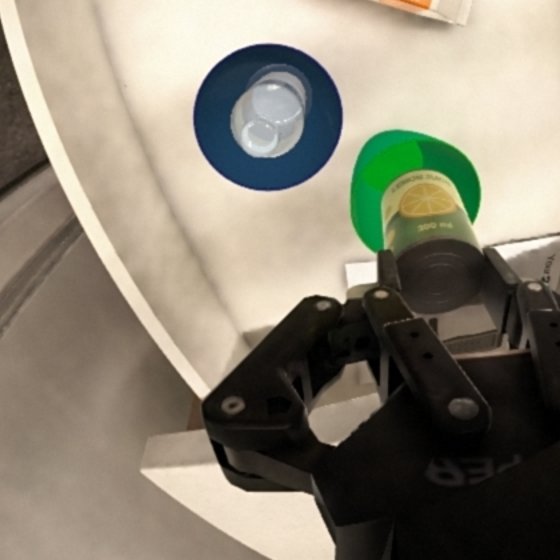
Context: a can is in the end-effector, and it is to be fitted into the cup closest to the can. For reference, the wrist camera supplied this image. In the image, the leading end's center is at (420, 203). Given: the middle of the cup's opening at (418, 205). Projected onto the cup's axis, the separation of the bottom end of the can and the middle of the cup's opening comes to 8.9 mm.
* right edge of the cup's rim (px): (479, 201)
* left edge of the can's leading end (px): (381, 202)
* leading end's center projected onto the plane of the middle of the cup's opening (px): (416, 196)
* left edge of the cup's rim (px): (352, 209)
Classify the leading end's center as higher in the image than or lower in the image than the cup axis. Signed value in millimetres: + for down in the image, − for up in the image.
-5
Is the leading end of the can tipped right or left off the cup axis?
right
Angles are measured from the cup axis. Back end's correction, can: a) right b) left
a
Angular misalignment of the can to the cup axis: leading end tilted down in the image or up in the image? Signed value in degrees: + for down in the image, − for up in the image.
-7
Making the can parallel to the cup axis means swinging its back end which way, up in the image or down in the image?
up
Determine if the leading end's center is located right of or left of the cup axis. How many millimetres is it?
left, 2 mm
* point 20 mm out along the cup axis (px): (428, 220)
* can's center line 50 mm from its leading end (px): (434, 261)
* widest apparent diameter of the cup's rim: 130 px
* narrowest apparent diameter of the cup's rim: 115 px
